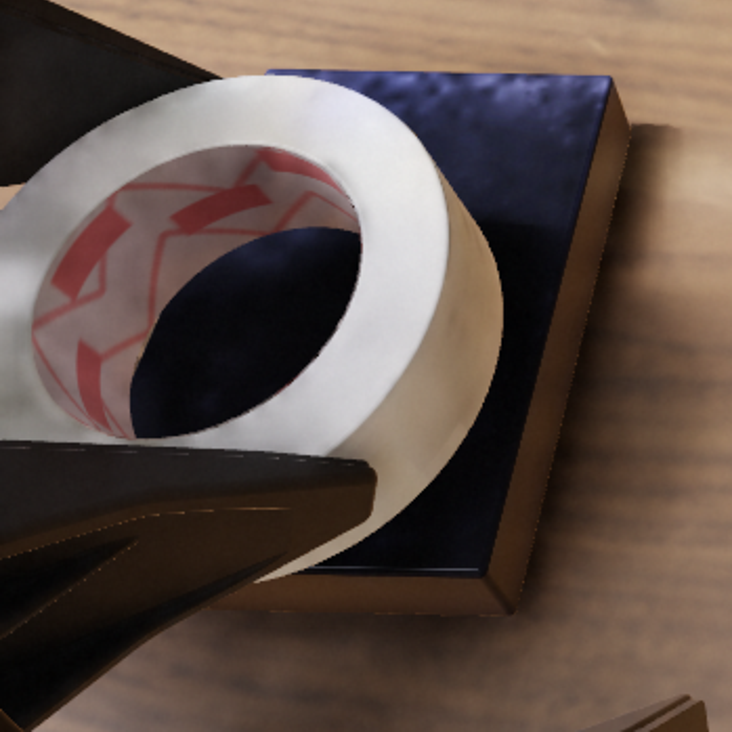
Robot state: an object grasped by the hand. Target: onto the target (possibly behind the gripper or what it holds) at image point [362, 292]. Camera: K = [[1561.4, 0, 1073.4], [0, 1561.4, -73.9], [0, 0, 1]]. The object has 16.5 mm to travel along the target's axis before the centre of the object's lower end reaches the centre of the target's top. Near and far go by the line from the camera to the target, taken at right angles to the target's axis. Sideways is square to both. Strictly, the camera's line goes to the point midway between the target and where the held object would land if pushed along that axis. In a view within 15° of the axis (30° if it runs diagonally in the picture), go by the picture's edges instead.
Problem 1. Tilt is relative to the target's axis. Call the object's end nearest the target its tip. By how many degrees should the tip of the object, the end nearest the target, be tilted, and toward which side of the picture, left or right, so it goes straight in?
3.7° to the left
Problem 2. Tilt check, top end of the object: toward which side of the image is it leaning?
Left
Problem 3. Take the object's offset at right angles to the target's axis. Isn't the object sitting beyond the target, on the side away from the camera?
No
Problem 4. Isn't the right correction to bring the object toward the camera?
No
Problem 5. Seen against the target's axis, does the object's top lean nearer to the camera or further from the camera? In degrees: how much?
Nearer, 4.2°
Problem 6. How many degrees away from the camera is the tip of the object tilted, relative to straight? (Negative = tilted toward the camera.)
4.2°
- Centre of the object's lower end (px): [279, 355]
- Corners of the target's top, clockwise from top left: [265, 65], [615, 72], [485, 578], [43, 569]
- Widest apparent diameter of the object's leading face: 505 px
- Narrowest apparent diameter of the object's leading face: 375 px
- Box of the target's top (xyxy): [43, 65, 615, 578]
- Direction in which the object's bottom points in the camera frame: [-0.02, 0.58, 0.81]
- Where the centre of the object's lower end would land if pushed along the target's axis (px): [317, 402]
